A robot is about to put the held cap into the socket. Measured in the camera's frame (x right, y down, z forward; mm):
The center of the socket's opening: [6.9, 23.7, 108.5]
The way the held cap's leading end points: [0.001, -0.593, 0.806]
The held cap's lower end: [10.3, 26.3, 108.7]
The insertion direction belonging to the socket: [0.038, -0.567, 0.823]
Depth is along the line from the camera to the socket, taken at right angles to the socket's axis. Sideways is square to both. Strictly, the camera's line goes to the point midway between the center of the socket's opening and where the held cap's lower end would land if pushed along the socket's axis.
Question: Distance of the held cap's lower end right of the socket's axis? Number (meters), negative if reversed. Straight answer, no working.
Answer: 0.0032

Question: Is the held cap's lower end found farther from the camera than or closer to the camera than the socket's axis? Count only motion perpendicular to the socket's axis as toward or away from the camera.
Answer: Farther

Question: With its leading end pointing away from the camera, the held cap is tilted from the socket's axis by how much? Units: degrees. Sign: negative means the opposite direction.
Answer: -2

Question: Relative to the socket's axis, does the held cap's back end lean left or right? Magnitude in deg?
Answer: Right, 2 degrees
